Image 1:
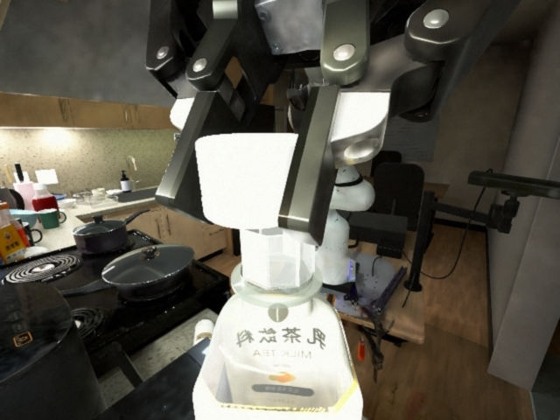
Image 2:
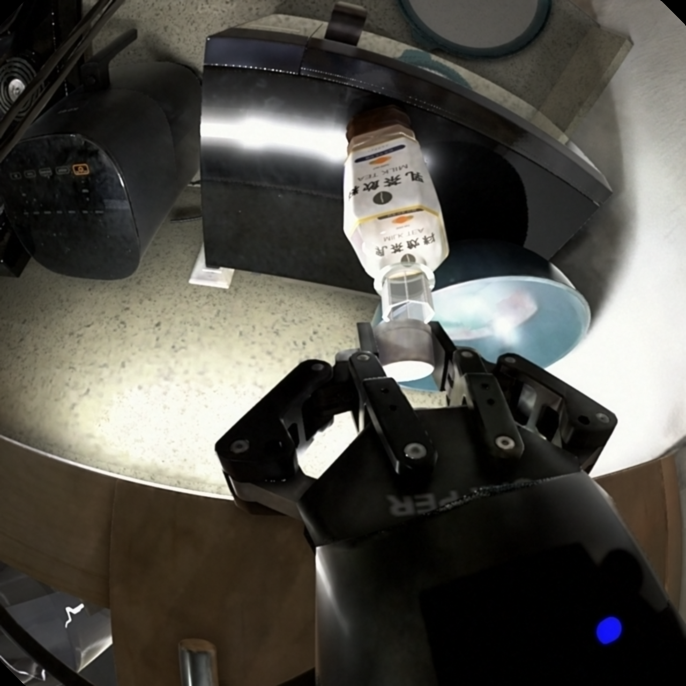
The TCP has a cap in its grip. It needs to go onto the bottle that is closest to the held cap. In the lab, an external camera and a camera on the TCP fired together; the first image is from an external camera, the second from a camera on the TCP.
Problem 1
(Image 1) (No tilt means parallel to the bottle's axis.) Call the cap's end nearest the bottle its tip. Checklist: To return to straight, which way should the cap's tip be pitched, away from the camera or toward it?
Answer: The tip should be pitched 7° toward the camera.
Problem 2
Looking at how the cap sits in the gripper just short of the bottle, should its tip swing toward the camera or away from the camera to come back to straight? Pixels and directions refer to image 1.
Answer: Its tip should swing 7° toward the camera.
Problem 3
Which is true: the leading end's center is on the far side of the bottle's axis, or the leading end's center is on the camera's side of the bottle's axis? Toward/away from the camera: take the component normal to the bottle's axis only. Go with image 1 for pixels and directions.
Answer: camera's side
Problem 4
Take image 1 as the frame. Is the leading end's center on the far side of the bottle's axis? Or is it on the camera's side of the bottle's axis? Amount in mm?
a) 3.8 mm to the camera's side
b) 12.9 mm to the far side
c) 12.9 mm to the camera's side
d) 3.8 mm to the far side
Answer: a
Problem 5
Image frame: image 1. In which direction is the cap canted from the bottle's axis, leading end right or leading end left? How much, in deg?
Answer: 1 degree right
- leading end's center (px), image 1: (256, 208)
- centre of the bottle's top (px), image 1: (276, 221)
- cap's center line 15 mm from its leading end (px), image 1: (252, 161)
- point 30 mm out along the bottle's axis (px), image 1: (274, 128)
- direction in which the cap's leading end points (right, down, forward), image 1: [0.03, 0.91, 0.41]
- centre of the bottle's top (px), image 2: (408, 315)
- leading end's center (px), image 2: (400, 331)
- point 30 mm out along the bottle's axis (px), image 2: (413, 369)
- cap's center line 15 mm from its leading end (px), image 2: (402, 359)
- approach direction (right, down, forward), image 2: [0.02, -0.87, 0.48]
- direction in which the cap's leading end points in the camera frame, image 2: [-0.02, -0.92, 0.38]
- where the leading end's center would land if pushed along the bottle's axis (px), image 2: (399, 321)
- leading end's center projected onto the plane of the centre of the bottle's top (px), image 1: (257, 226)
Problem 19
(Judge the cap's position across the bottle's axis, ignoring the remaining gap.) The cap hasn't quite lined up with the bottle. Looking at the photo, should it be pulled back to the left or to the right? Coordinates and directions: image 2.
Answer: It should be pulled back to the right.
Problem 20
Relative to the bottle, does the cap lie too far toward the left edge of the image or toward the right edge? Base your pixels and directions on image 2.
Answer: It lies too far toward the left edge.
